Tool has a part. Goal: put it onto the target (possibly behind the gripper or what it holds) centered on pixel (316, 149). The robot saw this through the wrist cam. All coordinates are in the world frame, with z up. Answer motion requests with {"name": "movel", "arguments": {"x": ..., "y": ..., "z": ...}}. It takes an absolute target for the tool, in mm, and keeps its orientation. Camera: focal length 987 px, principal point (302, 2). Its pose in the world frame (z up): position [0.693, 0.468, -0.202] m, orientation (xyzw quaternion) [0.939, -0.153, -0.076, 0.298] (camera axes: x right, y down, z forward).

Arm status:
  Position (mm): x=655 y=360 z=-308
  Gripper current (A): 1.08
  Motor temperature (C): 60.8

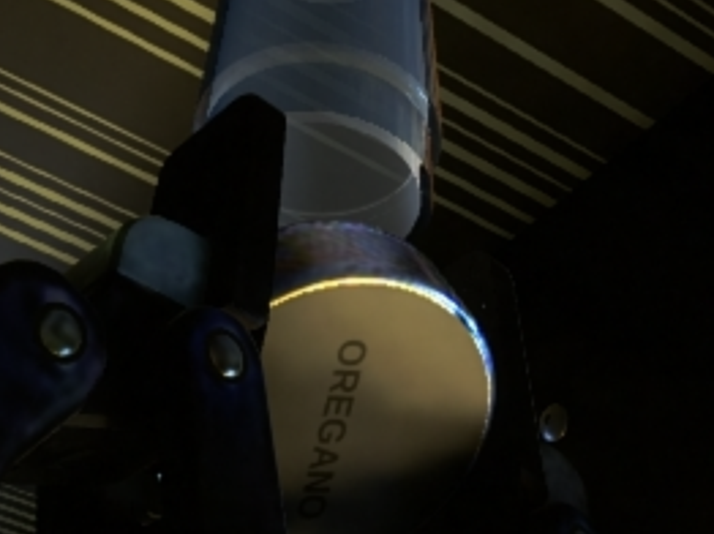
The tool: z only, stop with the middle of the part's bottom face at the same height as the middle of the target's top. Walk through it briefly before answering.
Now at x=655 y=360 z=-308
Move by x=0 y=0 z=-42
x: 655 + 0 = 655
y: 360 + 0 = 360
z: -308 - 42 = -350
Final answer: {"name": "movel", "arguments": {"x": 655, "y": 360, "z": -350}}
